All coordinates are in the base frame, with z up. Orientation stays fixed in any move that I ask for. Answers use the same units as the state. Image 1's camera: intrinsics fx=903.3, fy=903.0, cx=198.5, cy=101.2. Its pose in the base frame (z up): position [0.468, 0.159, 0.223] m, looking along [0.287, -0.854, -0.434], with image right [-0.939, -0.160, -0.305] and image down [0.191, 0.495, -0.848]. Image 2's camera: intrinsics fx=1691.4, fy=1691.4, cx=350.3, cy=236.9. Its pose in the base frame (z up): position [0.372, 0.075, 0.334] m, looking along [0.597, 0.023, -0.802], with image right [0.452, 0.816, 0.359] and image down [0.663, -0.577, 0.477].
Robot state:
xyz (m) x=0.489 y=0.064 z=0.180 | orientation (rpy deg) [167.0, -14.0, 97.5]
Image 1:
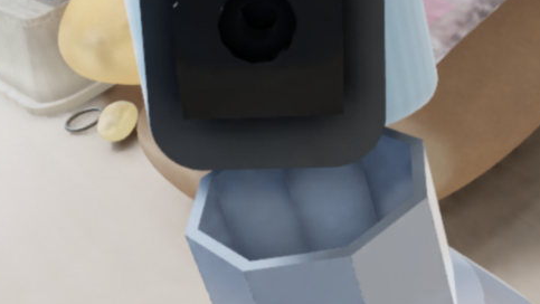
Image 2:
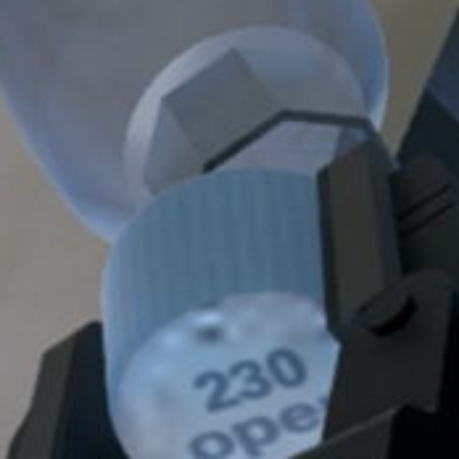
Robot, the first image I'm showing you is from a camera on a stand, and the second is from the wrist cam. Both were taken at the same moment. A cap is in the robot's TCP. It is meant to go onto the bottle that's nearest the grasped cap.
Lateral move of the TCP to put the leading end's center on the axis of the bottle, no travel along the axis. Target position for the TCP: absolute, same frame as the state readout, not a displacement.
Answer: x=0.488 y=0.074 z=0.180
